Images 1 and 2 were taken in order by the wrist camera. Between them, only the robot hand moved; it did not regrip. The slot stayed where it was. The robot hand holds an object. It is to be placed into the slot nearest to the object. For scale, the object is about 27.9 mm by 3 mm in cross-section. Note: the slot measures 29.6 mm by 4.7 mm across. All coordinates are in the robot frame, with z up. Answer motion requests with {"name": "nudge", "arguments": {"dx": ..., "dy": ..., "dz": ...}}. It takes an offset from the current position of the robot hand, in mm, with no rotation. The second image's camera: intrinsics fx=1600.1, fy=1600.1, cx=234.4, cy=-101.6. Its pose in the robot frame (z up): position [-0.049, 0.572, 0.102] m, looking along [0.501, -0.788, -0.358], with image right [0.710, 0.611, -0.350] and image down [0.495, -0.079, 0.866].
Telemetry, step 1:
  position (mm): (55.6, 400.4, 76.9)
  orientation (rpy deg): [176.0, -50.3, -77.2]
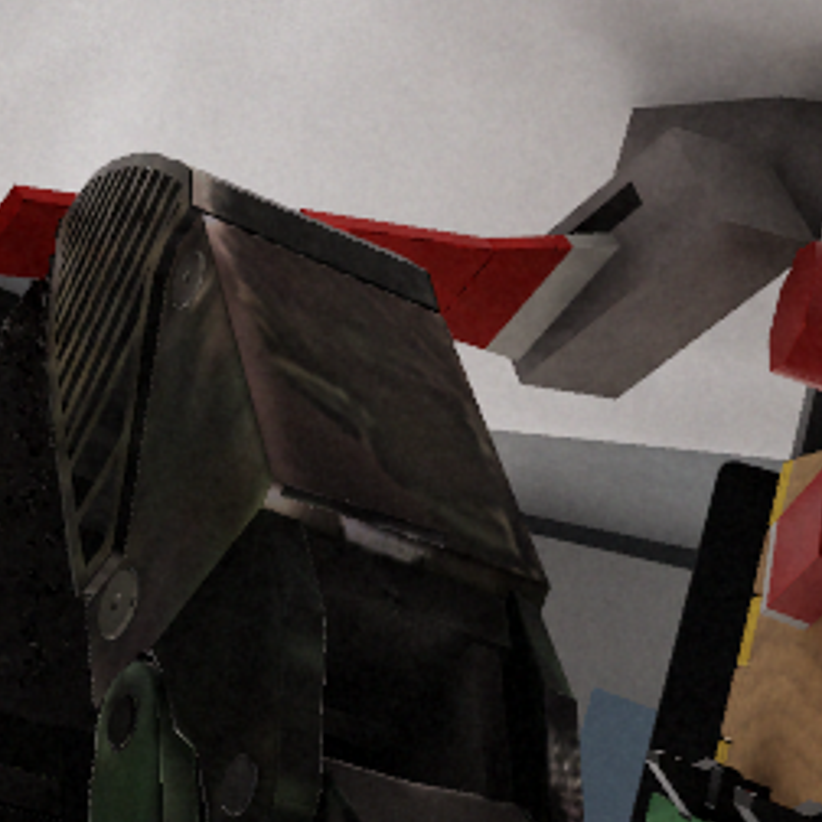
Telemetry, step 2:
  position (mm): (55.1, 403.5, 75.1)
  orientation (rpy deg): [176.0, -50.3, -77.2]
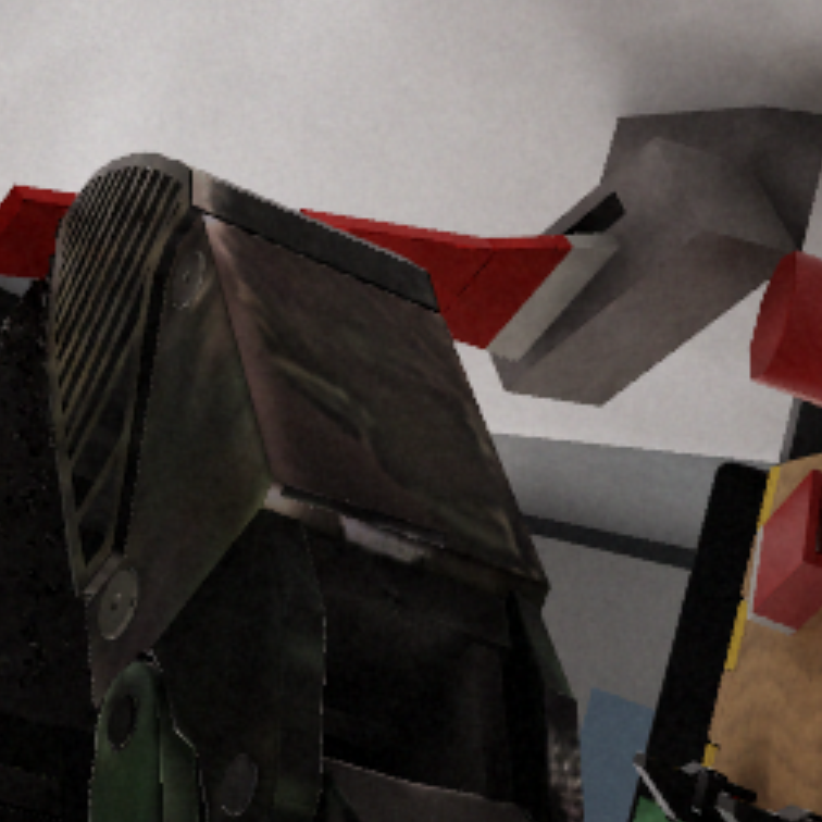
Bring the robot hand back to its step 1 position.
{"name": "nudge", "arguments": {"dx": 0.5, "dy": -3.1, "dz": 1.8}}
